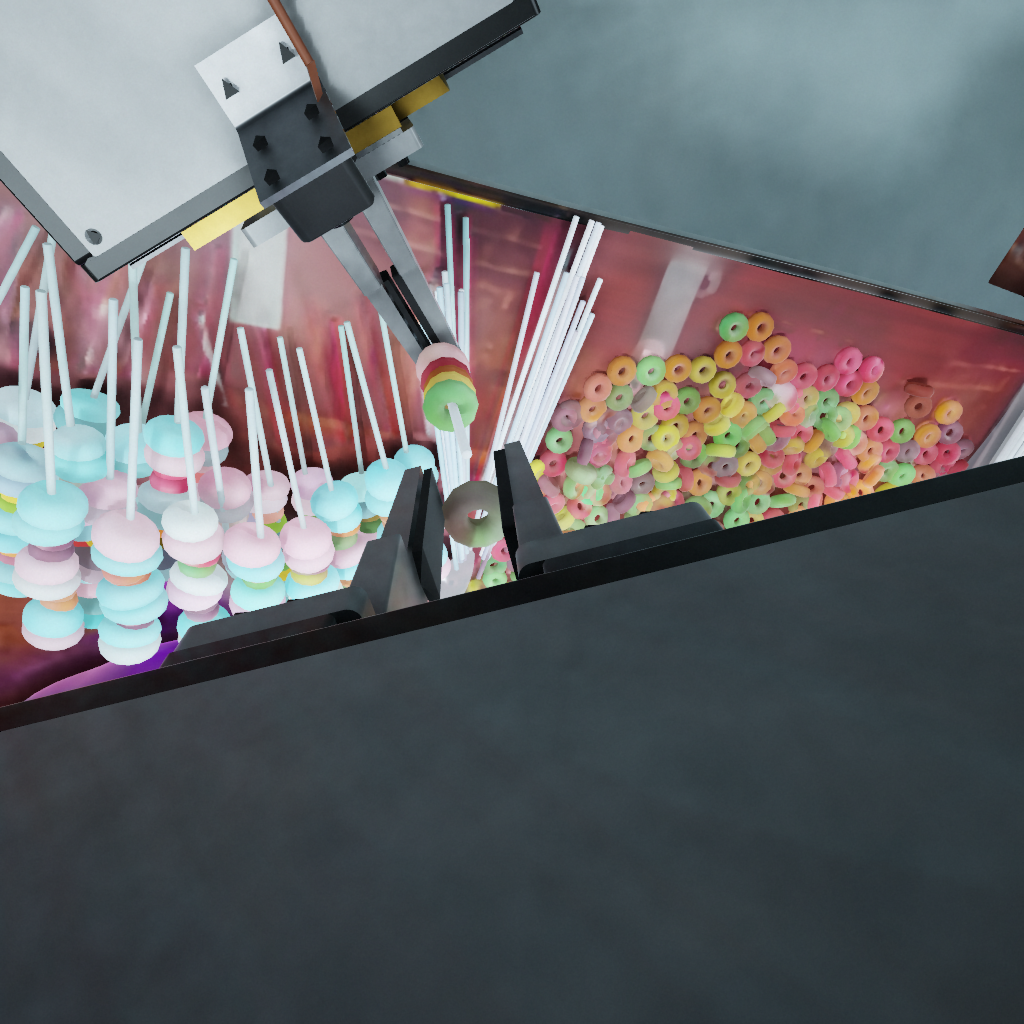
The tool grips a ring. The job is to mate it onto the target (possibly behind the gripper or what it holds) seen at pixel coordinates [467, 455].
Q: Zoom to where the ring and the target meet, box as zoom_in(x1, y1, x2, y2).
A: zoom_in(390, 420, 540, 570)
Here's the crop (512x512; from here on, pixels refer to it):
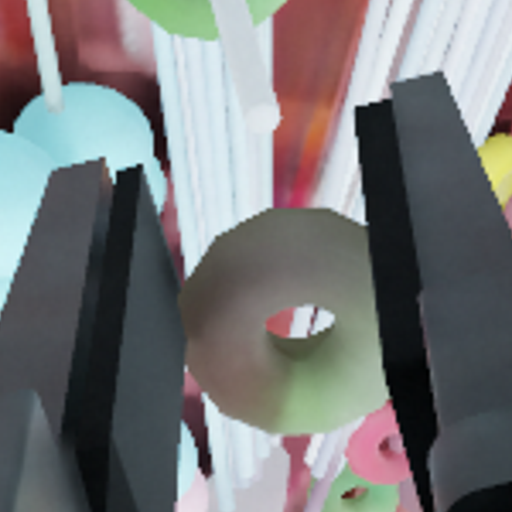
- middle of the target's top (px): [263, 119]
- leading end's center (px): [296, 294]
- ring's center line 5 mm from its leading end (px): [300, 331]
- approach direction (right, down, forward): [-0.21, -0.56, 0.80]
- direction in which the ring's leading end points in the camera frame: [-0.10, -0.55, 0.83]
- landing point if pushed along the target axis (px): [238, 107]

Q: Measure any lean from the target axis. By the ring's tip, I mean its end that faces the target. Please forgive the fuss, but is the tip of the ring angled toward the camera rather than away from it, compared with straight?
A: No

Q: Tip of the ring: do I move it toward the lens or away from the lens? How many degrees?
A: Toward the lens, 3.0°

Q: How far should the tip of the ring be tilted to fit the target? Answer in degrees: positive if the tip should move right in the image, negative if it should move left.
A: -5.8°

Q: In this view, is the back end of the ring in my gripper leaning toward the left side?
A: Yes

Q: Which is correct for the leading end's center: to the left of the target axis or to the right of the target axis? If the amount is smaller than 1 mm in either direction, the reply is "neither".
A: left

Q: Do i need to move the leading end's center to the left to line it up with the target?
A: no

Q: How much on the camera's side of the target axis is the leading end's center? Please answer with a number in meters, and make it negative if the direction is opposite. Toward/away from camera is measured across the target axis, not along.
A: 0.0019
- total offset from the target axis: 0.0026 m
